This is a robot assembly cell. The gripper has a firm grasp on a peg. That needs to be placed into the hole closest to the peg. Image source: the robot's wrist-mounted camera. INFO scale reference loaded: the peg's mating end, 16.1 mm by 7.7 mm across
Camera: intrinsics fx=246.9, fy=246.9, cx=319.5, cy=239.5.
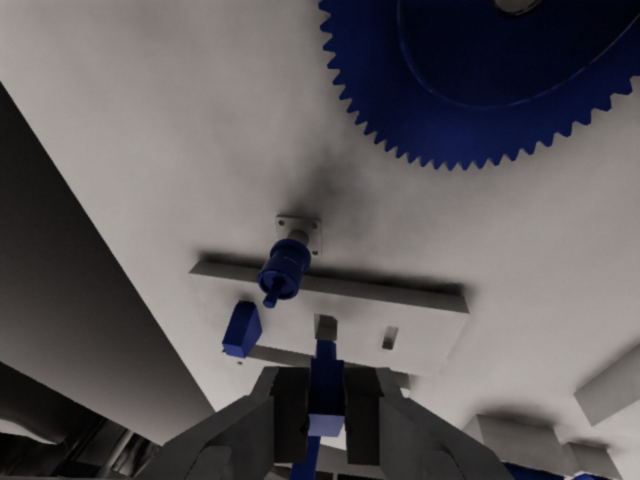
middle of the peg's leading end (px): (324, 351)
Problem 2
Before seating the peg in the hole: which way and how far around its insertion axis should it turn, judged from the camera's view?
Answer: counterclockwise 6°
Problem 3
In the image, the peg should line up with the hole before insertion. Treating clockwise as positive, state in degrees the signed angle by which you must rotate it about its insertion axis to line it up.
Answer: -6°
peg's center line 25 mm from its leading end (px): (324, 425)
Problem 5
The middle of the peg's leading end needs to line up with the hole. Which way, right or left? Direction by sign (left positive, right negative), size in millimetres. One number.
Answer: +2
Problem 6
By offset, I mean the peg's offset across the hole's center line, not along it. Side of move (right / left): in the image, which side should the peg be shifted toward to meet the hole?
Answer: Left
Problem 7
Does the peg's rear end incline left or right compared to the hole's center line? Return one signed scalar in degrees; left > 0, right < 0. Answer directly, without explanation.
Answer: -10
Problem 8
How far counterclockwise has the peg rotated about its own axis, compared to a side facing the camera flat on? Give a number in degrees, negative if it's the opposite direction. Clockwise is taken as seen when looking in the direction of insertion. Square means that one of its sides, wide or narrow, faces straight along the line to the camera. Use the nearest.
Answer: -5
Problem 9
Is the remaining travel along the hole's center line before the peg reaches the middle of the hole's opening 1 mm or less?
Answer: no
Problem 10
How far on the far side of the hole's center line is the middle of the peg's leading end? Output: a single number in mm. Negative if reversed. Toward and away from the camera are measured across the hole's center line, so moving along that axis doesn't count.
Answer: -4
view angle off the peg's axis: 61°
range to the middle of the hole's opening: 12.1 cm
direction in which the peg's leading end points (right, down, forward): [0.02, -0.60, 0.80]
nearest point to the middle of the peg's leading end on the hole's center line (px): (319, 355)
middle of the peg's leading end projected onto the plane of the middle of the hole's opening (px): (330, 324)
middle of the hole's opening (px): (325, 328)
